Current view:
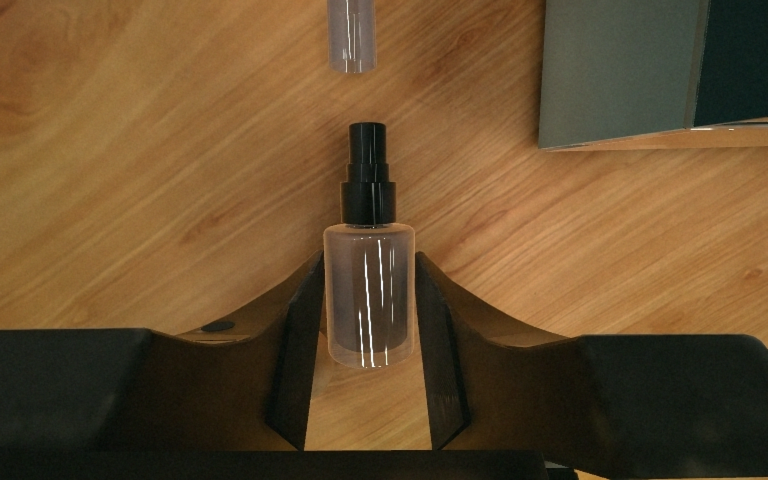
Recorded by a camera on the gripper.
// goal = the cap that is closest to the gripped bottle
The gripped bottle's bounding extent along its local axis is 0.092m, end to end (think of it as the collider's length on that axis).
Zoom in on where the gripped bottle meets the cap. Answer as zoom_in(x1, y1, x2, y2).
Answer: zoom_in(220, 0, 530, 310)
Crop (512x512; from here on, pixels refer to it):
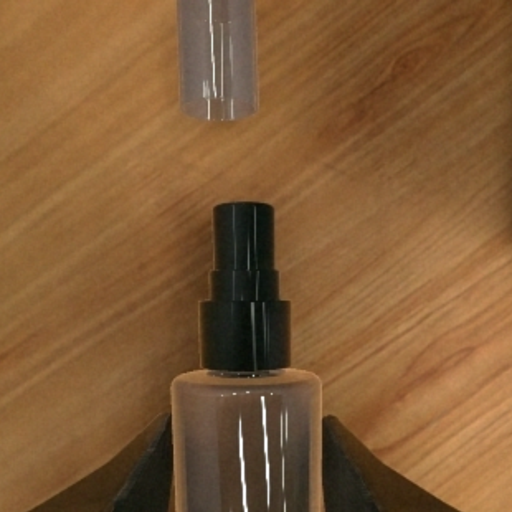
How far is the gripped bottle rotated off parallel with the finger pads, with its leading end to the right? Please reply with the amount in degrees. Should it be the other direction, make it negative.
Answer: -1
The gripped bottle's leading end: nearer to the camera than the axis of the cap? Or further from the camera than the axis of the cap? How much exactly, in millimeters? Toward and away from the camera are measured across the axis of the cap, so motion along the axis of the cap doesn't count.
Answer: 12.4 mm nearer
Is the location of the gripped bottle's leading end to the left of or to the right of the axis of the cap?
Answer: right
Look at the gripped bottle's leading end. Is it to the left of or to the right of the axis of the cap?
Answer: right
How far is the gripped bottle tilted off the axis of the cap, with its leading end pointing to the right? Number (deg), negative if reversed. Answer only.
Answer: 1
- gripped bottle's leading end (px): x=243, y=205
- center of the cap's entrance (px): x=219, y=110
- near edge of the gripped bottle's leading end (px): x=243, y=200
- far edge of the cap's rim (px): x=220, y=120
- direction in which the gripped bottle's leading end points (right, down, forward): [-0.01, -0.99, -0.17]
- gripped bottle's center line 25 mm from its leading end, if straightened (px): x=246, y=314
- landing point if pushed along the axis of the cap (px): x=240, y=93
